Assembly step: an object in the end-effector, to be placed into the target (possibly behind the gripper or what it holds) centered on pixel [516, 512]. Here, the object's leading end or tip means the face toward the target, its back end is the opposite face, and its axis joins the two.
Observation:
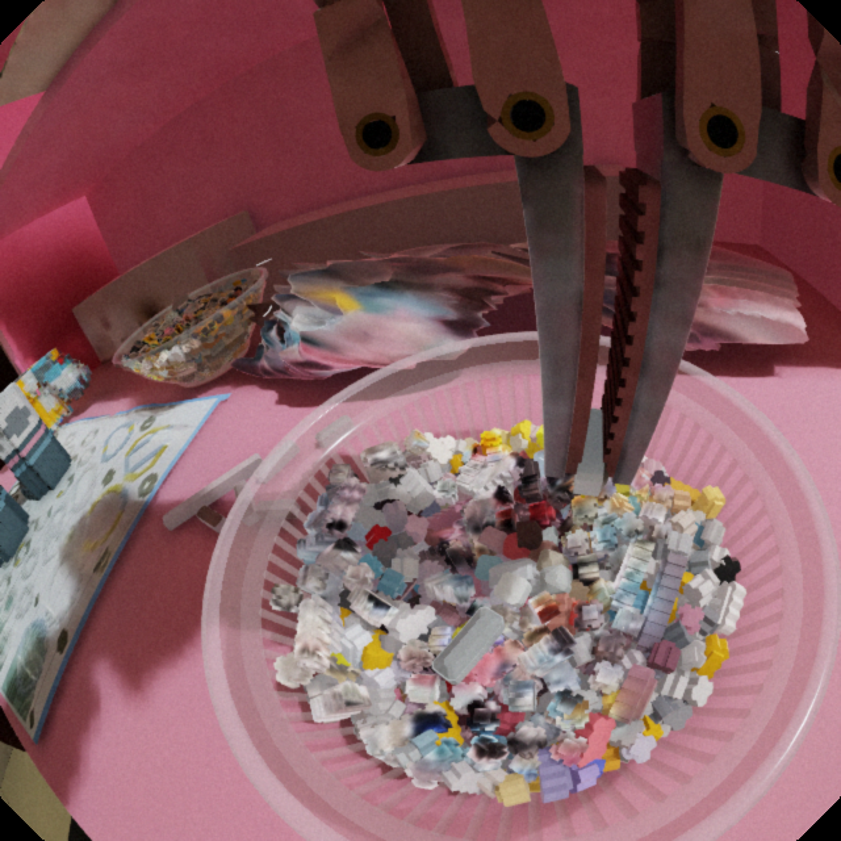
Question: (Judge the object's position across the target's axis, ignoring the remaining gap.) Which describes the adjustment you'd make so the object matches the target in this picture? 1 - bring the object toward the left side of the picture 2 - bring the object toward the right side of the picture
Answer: 1
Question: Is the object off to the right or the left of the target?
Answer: It's off to the right.
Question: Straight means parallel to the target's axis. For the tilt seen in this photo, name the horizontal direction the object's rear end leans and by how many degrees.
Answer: Right, 4°
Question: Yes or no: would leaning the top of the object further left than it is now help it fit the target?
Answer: yes
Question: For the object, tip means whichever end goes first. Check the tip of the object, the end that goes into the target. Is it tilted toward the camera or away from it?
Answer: Away from it
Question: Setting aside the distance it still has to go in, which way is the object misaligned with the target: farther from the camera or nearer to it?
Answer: Farther
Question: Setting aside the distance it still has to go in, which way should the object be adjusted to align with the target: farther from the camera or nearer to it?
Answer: Nearer
